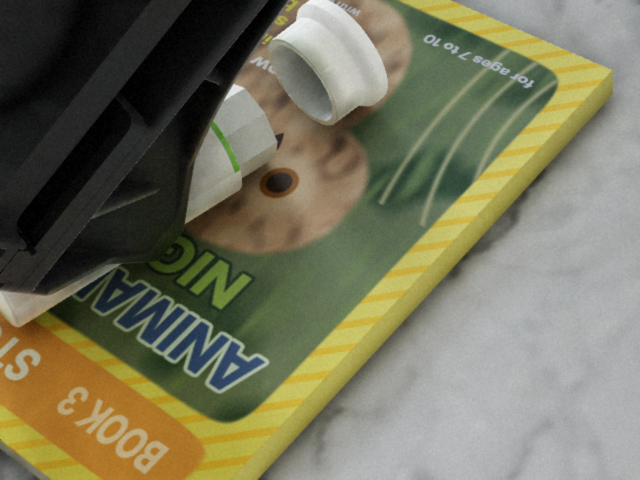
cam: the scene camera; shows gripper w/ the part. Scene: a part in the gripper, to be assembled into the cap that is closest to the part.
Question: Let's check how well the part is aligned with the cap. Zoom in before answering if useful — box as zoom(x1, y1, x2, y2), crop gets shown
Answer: zoom(170, 0, 400, 230)
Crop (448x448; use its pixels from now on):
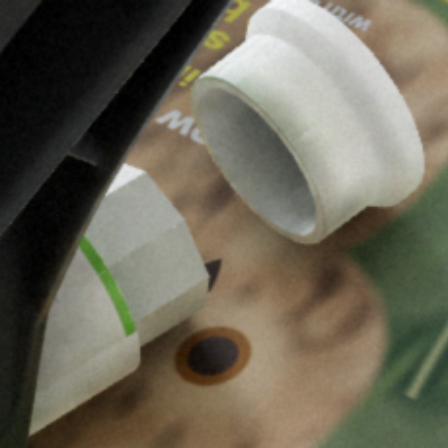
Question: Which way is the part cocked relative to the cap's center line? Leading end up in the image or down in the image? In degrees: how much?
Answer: down, 5.4°
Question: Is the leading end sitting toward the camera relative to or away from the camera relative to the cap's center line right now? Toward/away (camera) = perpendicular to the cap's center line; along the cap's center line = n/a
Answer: away
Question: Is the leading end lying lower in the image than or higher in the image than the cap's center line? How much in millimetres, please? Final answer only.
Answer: lower, 0.1 mm
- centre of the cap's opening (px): (256,161)
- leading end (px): (161,234)
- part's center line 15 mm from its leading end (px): (74,286)
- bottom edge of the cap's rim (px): (310,233)
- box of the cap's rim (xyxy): [197, 87, 316, 235]
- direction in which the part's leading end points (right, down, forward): [0.79, -0.52, 0.32]
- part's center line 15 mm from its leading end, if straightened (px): (80,295)
